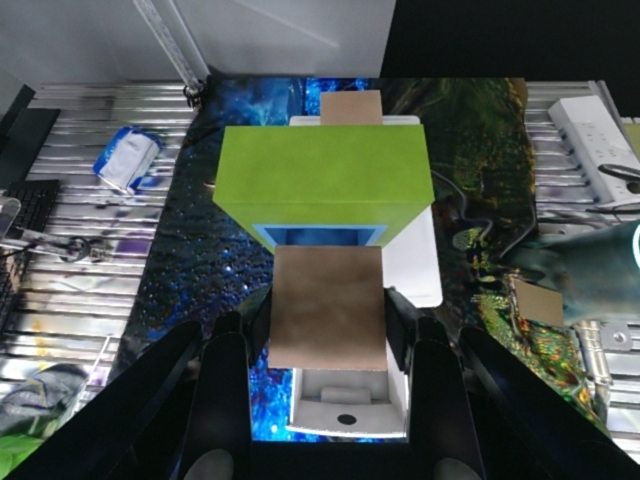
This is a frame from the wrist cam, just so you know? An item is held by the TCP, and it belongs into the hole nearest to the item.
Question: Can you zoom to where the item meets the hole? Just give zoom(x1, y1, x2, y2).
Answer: zoom(130, 180, 380, 430)
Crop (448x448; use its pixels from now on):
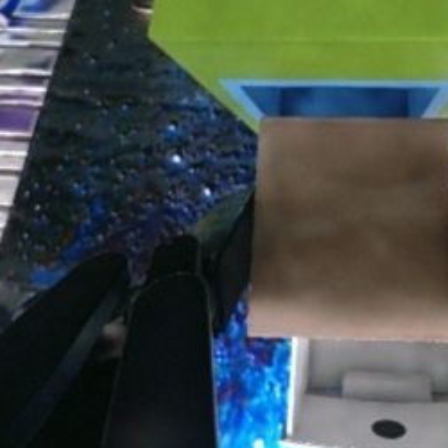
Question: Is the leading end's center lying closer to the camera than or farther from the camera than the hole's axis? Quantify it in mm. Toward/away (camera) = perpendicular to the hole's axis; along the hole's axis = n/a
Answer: Can't tell exactly from this view: somewhere between 3.0 mm closer and 8.0 mm farther. I'd look again from closer, or from another side.
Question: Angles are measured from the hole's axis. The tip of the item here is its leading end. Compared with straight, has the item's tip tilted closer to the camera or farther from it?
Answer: Closer to the camera.
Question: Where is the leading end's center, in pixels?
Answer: [353, 131]
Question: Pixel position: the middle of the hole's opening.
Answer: [342, 115]
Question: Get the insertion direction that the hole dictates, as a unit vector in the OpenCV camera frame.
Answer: [0.02, -0.96, 0.28]
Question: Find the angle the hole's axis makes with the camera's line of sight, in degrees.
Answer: 75°
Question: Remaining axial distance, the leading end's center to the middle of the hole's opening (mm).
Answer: 5.4 mm
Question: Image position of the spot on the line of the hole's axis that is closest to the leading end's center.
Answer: [341, 129]
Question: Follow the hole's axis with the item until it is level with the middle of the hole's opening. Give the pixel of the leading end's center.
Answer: [353, 117]
